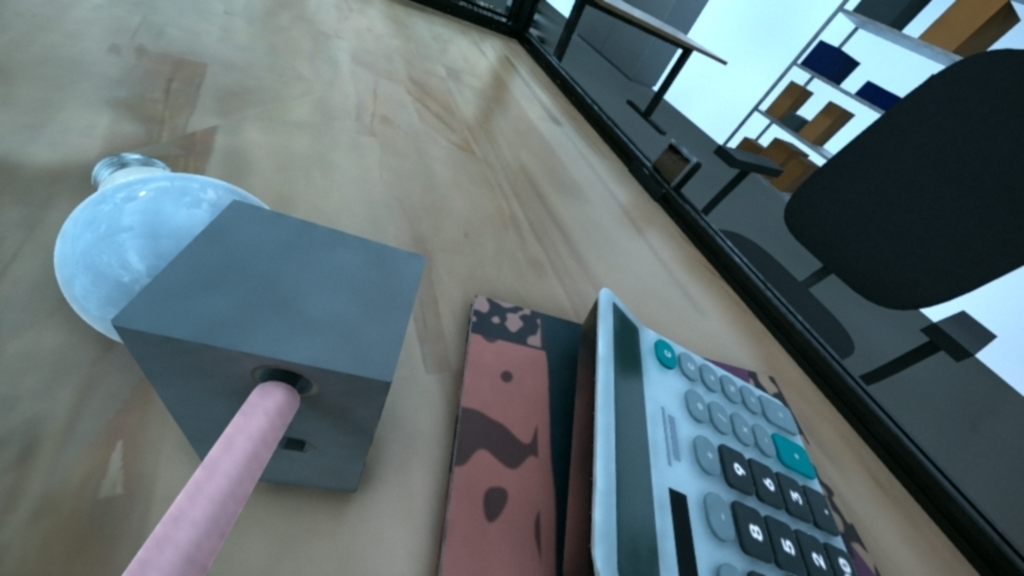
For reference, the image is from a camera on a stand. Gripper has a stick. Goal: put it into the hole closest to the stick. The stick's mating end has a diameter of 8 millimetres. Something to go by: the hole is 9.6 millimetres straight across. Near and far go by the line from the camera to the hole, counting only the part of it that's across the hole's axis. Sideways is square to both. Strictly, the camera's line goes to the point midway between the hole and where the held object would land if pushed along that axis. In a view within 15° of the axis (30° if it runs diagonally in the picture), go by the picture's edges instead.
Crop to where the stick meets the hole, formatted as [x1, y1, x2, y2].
[130, 326, 380, 576]
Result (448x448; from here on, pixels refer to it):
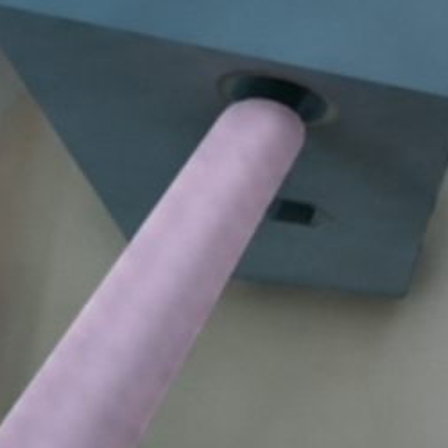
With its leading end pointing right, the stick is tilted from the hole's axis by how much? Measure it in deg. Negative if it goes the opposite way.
5
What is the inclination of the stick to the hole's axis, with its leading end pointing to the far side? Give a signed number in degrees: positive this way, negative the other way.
8
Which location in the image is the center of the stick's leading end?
(271, 115)
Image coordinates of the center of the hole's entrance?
(279, 100)
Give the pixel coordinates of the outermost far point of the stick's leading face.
(261, 134)
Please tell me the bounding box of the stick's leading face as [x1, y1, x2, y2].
[231, 91, 310, 138]
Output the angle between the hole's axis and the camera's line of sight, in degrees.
66 degrees
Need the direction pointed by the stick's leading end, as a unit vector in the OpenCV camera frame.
[0.01, -0.60, 0.80]
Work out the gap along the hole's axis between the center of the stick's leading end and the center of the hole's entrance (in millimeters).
1.6 mm
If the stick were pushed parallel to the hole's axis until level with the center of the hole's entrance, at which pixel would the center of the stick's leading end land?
(278, 101)
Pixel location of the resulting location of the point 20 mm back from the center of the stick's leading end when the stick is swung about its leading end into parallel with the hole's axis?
(157, 339)
